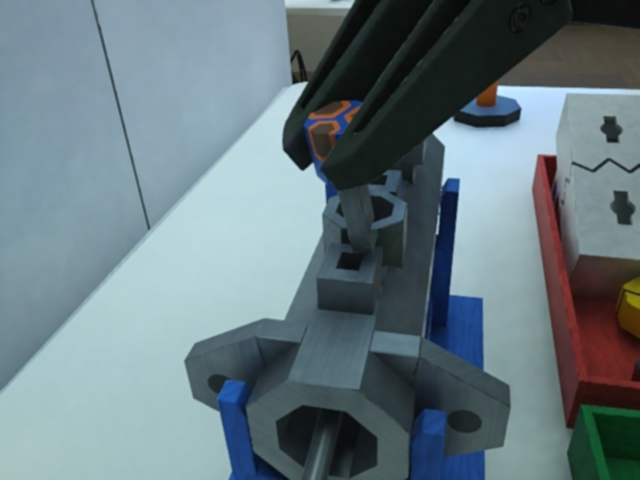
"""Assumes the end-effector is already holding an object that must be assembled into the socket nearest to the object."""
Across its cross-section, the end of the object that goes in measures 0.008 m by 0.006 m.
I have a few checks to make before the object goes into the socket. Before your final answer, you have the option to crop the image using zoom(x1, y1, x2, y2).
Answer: zoom(310, 180, 470, 340)
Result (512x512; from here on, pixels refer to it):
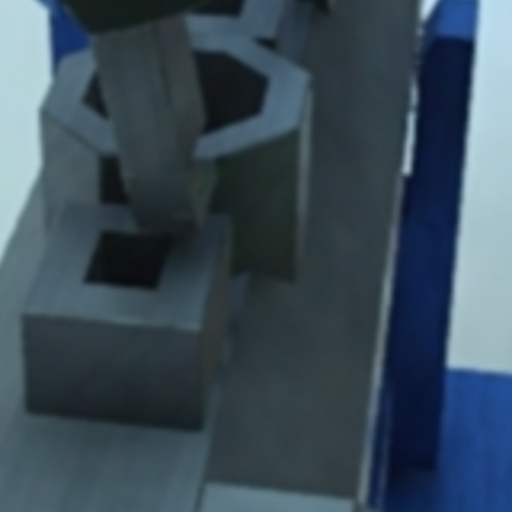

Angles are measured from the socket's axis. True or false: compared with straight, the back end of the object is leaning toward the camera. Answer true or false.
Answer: true

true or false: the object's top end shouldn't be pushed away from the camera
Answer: false

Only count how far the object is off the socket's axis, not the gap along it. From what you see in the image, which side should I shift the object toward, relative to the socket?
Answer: The left

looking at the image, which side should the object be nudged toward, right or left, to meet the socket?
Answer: left

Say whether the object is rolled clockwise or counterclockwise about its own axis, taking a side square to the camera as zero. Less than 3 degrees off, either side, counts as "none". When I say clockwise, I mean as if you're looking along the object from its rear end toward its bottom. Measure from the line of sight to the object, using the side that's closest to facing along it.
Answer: Clockwise

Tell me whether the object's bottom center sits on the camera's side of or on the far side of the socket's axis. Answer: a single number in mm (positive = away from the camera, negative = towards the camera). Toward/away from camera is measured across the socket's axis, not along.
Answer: 6.3

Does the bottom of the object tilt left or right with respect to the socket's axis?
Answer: Right

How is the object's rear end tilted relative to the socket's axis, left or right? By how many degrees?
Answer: 9 degrees left
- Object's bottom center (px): (177, 204)
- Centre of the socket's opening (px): (128, 259)
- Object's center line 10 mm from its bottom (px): (158, 120)
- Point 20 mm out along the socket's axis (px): (123, 61)
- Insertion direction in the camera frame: [0.05, 0.85, 0.53]
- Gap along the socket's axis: 1.7 mm
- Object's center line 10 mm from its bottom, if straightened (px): (176, 109)
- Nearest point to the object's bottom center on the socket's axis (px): (128, 244)
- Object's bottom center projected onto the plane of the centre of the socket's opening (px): (177, 220)
